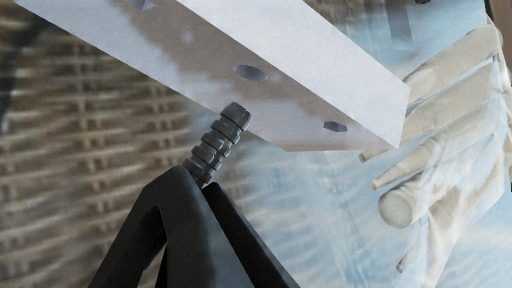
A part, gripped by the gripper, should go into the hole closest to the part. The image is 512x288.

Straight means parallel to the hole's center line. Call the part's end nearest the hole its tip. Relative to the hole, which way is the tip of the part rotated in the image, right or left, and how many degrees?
Right, 20 degrees
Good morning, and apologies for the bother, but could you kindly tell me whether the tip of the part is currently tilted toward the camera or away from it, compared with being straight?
Toward
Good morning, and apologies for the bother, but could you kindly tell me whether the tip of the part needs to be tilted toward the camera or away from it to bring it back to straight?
Away
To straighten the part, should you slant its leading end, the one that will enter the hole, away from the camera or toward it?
away
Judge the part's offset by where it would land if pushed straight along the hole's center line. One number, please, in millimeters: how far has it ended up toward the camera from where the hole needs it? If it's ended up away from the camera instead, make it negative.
-2.9 mm
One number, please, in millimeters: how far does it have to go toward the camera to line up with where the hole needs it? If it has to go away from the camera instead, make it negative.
+2.9 mm
